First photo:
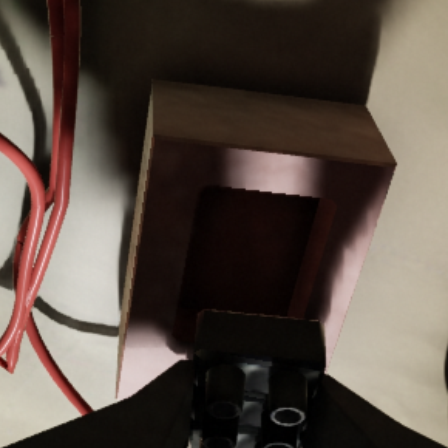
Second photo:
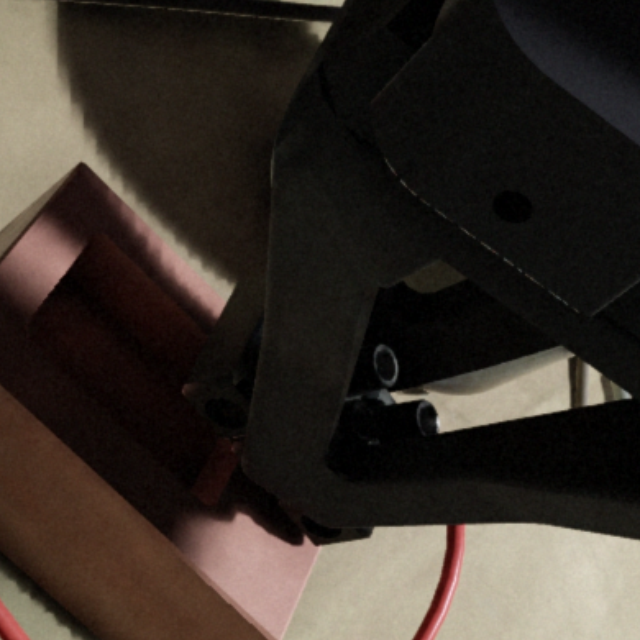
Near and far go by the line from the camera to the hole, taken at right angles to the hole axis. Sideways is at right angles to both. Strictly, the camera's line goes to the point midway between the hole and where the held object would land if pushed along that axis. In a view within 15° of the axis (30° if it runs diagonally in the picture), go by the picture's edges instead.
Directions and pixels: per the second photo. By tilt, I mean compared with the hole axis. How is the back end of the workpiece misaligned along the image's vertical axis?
Tilted down
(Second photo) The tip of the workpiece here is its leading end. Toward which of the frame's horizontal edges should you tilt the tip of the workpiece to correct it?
Toward the bottom edge
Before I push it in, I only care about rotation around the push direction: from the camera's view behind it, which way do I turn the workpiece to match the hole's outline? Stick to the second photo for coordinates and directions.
Clockwise
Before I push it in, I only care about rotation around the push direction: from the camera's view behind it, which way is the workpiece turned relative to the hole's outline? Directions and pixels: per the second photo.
Counterclockwise
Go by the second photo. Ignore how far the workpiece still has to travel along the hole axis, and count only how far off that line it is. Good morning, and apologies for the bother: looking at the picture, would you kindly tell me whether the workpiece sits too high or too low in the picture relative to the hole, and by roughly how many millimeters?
Too low, by 14 mm
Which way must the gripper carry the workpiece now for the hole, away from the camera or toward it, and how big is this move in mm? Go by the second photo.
Toward the camera, 8 mm.
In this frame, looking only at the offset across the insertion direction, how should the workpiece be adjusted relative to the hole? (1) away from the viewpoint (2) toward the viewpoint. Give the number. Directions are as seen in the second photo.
2
